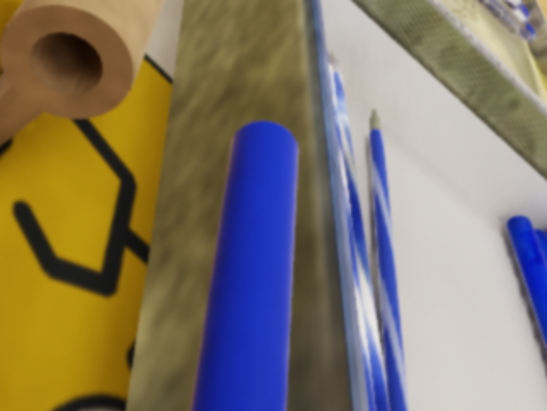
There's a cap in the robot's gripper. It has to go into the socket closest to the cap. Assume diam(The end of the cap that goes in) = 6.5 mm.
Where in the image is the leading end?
(264, 144)
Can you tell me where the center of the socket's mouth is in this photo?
(66, 64)
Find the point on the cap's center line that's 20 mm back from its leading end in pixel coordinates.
(245, 334)
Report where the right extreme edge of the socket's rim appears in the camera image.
(102, 75)
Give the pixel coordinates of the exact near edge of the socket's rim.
(72, 34)
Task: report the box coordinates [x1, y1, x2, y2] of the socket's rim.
[29, 32, 102, 94]
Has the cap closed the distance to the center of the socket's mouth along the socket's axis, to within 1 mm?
no
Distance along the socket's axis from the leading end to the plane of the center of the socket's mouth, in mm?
7.3 mm
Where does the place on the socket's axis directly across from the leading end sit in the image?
(43, 107)
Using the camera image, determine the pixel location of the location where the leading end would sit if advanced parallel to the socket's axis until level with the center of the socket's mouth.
(269, 97)
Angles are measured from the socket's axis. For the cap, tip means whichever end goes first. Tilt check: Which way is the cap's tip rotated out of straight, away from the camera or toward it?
The tip is rotated 3° toward the camera.
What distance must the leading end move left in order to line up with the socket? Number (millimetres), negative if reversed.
21.8
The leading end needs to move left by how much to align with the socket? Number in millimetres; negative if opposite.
21.8
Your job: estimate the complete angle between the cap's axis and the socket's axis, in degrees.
3 deg
